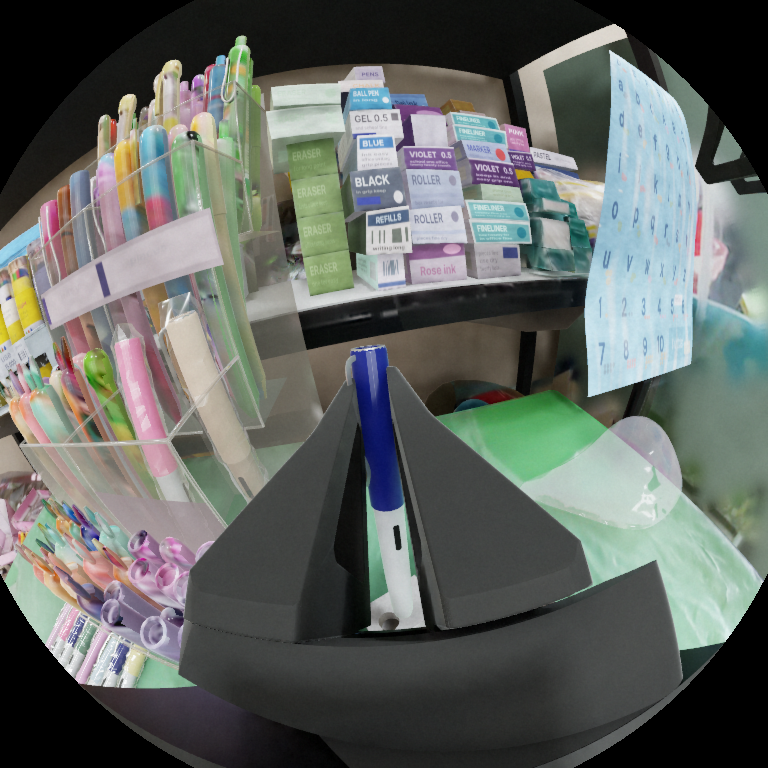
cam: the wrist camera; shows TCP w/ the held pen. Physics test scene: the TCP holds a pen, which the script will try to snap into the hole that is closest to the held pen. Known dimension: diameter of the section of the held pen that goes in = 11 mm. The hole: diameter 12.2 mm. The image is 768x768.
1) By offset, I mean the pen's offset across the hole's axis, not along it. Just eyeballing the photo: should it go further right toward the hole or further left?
It should go further left.
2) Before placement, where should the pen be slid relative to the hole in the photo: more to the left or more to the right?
It should be slid more to the left.
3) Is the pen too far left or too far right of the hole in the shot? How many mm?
Right, 9 mm
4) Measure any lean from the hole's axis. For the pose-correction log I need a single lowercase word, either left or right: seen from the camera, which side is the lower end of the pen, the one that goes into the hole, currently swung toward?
left
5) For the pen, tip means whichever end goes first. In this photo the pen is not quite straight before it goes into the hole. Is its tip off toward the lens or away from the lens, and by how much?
Toward the lens, 15°
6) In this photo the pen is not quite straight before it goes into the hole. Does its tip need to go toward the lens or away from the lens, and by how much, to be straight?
Away from the lens, 15°
